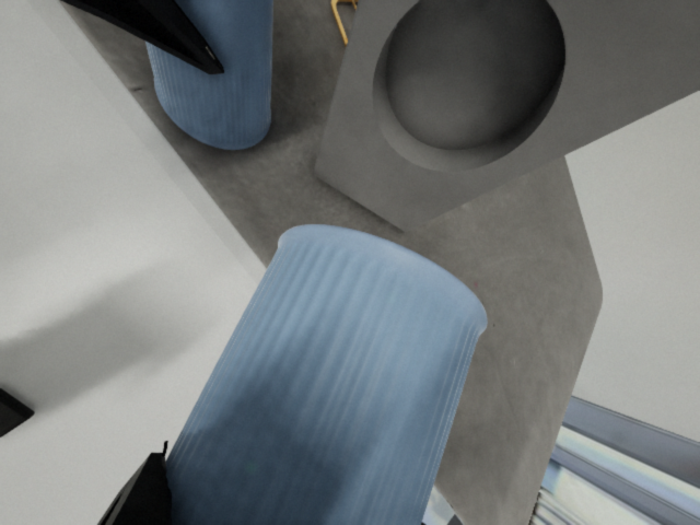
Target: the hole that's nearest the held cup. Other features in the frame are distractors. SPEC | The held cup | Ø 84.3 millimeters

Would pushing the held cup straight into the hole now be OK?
No. Swing the held cup's back end 9° away from the camera, pivoting on its leading end. Move the held cup 6.3 mm toward the camera. Then slide it straight in.
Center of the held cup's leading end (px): [369, 292]
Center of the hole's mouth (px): [448, 107]
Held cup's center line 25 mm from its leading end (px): [345, 350]
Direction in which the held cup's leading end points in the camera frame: [0.41, -0.81, 0.41]
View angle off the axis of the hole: 34°
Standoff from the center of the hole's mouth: 105.6 mm
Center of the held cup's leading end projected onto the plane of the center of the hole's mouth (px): [443, 119]
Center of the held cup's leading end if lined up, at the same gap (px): [370, 289]
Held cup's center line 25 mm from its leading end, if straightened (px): [345, 350]
